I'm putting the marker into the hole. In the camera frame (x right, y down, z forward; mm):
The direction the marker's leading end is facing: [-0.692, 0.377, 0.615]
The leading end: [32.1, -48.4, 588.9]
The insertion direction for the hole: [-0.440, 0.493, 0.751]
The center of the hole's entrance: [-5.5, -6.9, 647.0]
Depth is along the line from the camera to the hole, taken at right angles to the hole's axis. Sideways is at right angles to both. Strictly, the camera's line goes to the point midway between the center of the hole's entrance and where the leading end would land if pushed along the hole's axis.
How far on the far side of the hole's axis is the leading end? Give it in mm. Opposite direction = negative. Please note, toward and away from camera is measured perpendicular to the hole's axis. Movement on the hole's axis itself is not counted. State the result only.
3.7
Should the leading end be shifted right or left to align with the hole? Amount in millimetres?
Left, 0.5 mm
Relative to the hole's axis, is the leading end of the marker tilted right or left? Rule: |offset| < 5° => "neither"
Left
